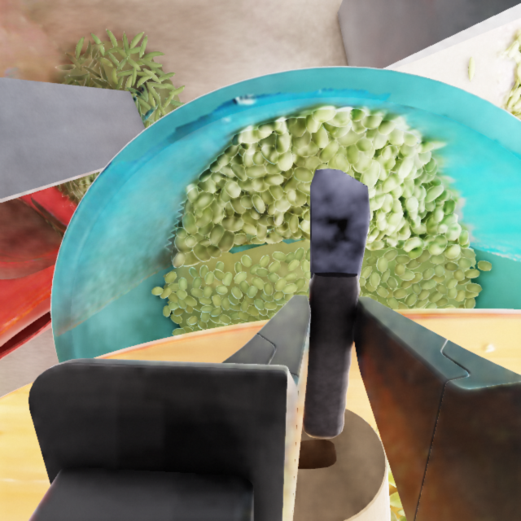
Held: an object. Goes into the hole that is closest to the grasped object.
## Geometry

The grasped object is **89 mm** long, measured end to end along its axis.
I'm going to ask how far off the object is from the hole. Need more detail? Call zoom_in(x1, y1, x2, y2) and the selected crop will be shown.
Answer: zoom_in(240, 331, 430, 521)
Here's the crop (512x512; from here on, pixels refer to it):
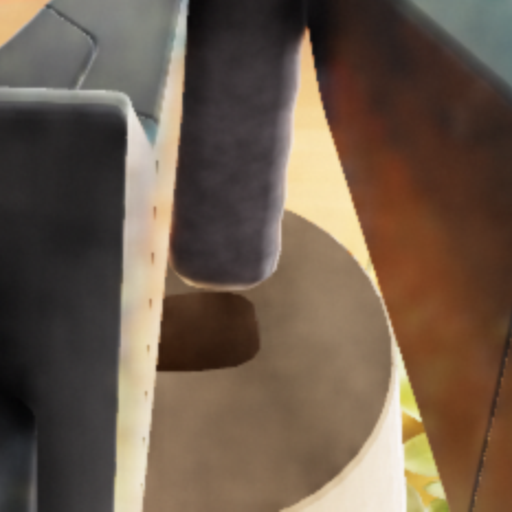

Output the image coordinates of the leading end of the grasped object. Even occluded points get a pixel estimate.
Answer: (218, 275)

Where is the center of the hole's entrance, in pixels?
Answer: (194, 330)

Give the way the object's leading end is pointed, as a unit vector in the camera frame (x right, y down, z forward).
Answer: [-0.01, 0.92, 0.39]

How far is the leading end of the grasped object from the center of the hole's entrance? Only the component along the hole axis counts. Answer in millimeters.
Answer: 7 mm

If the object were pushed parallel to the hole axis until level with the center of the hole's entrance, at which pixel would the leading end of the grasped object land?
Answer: (224, 317)

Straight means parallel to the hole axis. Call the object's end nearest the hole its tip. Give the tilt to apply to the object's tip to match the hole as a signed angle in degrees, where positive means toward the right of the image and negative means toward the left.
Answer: +10.1°

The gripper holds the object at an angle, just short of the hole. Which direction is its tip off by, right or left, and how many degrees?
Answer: Left, 10.1 degrees

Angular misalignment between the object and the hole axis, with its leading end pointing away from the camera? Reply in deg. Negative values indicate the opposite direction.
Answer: 1.7

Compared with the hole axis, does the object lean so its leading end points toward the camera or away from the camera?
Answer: away

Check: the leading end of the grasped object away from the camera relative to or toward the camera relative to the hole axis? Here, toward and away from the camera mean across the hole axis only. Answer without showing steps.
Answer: away

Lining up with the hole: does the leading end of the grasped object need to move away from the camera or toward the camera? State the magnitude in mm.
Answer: toward, 1 mm
